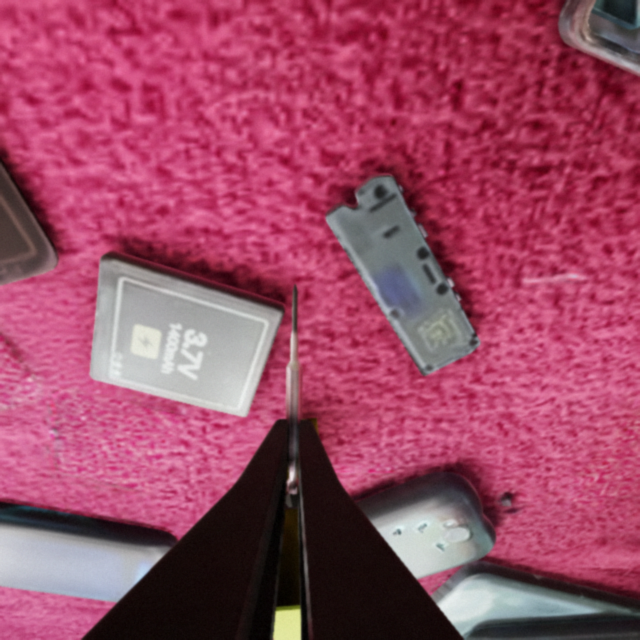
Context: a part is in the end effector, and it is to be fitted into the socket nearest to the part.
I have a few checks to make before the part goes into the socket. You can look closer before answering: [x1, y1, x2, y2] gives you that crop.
[220, 380, 350, 510]
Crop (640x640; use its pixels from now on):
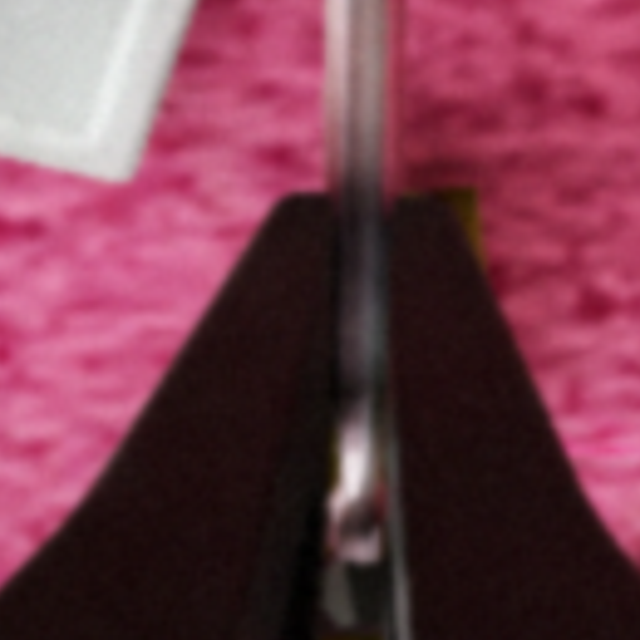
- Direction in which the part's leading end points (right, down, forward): [-0.02, 0.97, 0.24]

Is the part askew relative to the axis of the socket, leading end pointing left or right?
Left
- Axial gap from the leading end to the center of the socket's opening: 3.2 mm
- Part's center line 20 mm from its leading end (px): (362, 250)
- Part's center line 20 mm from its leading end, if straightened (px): (314, 312)
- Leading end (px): (360, 545)
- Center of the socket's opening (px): (362, 586)
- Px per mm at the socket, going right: 16.5
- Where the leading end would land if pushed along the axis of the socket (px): (367, 579)

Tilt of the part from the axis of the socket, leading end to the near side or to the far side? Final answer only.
Near side
